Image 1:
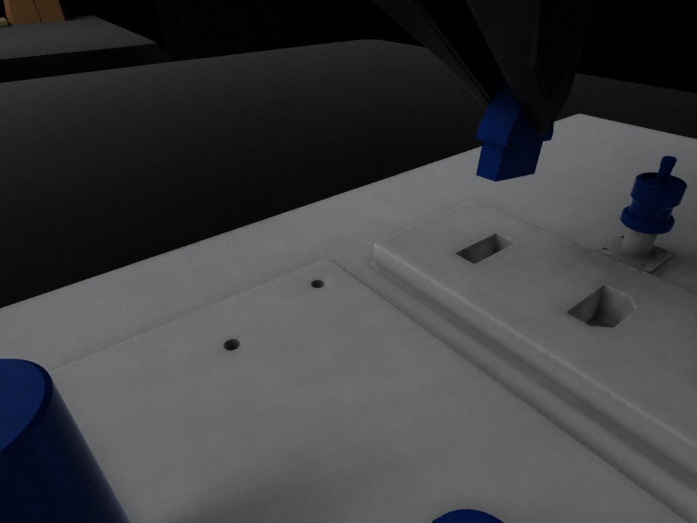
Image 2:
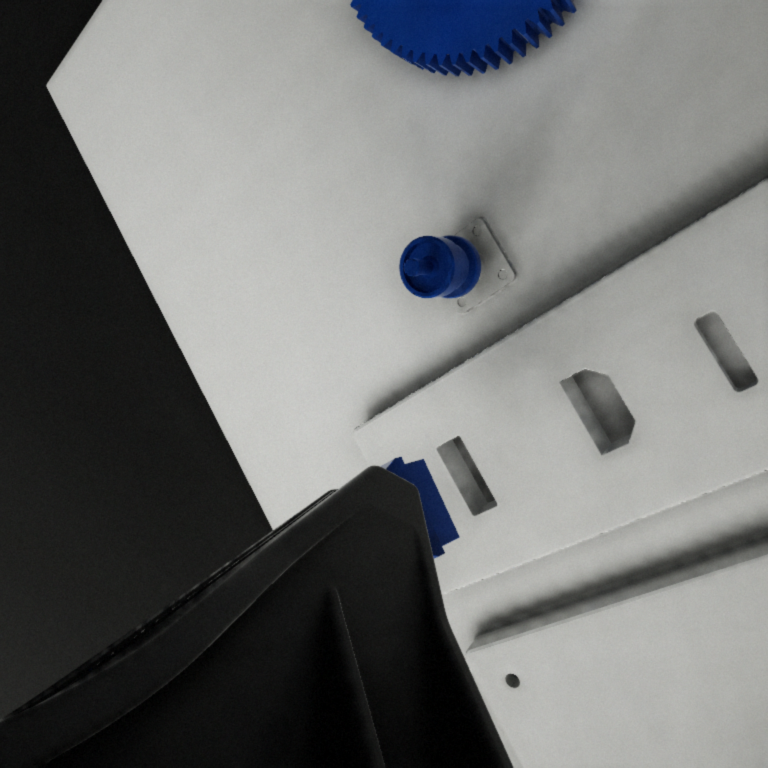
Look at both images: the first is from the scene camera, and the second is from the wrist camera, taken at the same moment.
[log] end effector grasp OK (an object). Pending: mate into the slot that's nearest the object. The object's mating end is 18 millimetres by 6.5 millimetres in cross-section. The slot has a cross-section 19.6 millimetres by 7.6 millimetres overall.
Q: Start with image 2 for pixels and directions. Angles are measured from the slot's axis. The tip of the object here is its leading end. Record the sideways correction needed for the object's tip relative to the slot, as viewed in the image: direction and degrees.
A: Left, 6°
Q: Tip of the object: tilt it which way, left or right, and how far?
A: 6° to the left
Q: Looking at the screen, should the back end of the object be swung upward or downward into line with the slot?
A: downward
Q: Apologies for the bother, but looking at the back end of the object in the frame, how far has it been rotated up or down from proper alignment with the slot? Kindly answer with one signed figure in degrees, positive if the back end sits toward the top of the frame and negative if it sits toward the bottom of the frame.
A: +6°
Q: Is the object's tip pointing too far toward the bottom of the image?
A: Yes
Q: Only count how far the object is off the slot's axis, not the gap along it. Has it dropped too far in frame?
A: No
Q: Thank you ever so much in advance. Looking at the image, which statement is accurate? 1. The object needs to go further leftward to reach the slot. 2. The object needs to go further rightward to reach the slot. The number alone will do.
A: 1
